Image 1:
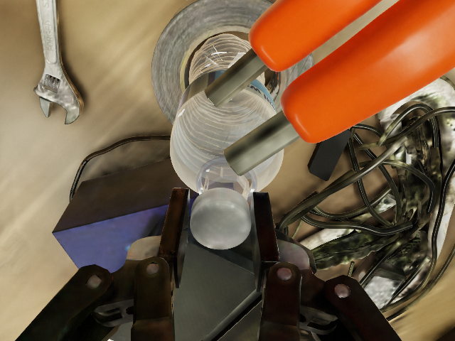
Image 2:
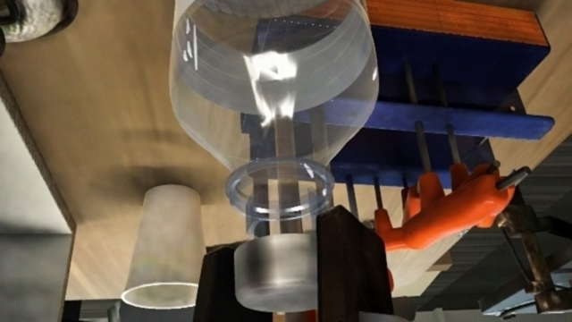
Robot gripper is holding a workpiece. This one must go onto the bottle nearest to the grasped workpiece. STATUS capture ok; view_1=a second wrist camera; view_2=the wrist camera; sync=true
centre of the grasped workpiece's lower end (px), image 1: (220, 212)
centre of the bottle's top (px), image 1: (225, 195)
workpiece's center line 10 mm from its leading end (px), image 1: (220, 227)
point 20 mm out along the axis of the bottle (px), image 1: (224, 223)
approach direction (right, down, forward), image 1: [0.02, -0.54, 0.84]
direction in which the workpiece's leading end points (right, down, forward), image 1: [0.00, -0.53, 0.85]
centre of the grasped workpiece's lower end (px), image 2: (287, 253)
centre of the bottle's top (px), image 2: (287, 229)
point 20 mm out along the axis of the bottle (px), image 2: (293, 306)
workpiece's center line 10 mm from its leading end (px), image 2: (289, 294)
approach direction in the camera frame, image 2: [-0.07, -0.85, 0.52]
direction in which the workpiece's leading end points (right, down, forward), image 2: [-0.05, -0.86, 0.50]
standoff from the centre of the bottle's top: 8.1 mm
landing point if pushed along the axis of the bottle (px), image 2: (285, 223)
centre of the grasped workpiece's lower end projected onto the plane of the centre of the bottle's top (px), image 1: (221, 201)
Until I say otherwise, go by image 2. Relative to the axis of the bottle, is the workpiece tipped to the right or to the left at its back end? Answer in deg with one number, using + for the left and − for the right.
+1
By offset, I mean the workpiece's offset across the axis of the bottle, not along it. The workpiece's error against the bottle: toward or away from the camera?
Toward
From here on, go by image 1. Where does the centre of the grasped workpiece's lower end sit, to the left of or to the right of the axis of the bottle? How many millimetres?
1.9 mm left
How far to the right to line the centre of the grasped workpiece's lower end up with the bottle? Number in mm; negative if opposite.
+1.9
